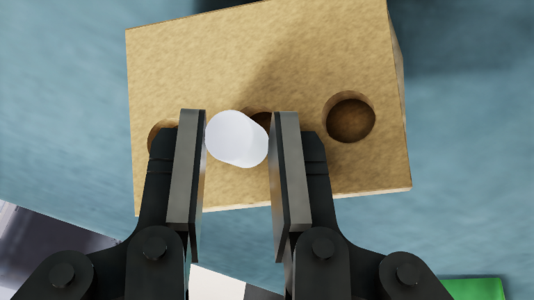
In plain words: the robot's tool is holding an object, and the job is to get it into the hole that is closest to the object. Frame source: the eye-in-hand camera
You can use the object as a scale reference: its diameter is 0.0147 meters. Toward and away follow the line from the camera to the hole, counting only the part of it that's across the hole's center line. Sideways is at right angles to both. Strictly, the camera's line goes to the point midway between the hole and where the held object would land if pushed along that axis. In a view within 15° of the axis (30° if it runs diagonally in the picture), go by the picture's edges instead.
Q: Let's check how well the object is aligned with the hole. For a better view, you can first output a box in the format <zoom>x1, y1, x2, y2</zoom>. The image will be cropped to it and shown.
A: <zoom>180, 80, 320, 220</zoom>
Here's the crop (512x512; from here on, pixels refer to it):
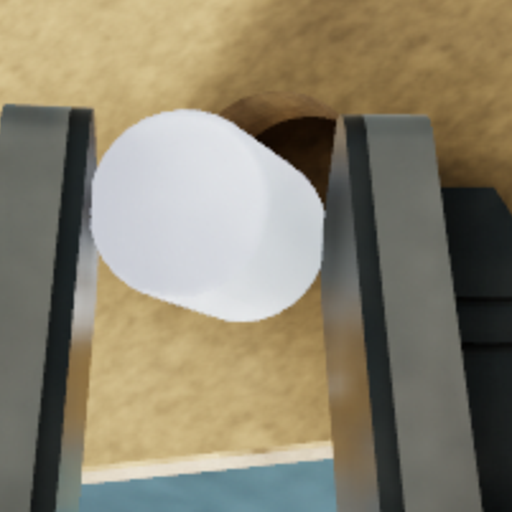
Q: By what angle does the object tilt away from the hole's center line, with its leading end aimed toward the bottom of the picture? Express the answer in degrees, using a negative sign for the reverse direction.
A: 1
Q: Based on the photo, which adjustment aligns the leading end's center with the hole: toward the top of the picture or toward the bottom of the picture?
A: Up
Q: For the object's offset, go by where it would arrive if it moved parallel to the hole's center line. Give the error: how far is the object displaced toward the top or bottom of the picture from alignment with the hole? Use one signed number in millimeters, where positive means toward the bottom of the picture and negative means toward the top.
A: +5.4 mm
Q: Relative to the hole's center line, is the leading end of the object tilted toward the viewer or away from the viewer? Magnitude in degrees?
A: 0 deg
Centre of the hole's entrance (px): [273, 182]
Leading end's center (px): [246, 237]
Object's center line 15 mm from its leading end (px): [193, 210]
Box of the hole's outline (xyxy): [184, 90, 365, 275]
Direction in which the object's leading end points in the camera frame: [0.24, 0.13, 0.96]
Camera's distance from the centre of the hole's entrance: 15.5 cm
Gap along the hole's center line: 2.1 mm
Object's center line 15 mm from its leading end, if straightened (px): [191, 212]
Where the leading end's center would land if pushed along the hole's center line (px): [252, 240]
